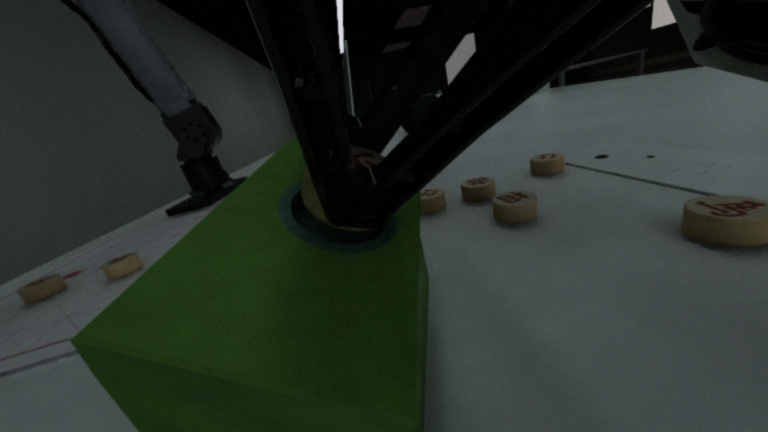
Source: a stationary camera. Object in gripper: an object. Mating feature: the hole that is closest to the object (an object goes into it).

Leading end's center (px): x=346, y=202
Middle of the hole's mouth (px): x=340, y=210
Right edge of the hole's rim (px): x=387, y=221
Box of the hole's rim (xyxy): [290, 183, 386, 243]
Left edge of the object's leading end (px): x=301, y=190
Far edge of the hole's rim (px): x=346, y=185
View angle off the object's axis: 55 deg
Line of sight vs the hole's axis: 54 deg
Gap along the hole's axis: 2.8 mm
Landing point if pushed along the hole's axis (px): x=344, y=210
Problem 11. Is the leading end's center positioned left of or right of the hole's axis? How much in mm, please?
Right, 0.9 mm
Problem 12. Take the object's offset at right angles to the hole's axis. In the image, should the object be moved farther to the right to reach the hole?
No
